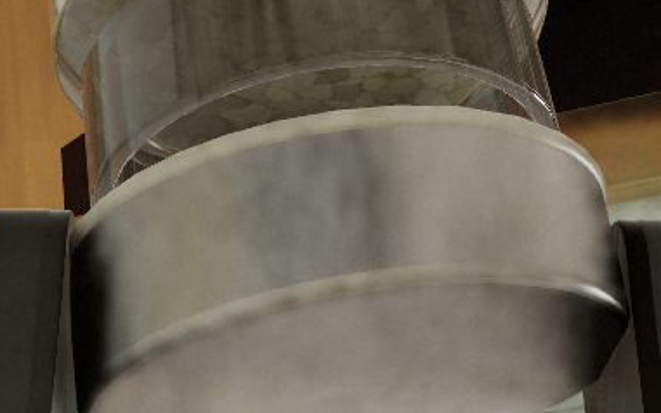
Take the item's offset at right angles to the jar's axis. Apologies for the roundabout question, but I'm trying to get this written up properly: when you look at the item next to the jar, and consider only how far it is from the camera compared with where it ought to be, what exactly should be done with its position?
Move it closer to the camera

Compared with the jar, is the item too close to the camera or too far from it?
Too far

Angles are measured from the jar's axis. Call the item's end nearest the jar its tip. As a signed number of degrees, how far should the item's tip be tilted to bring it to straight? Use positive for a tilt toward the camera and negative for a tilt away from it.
-3°
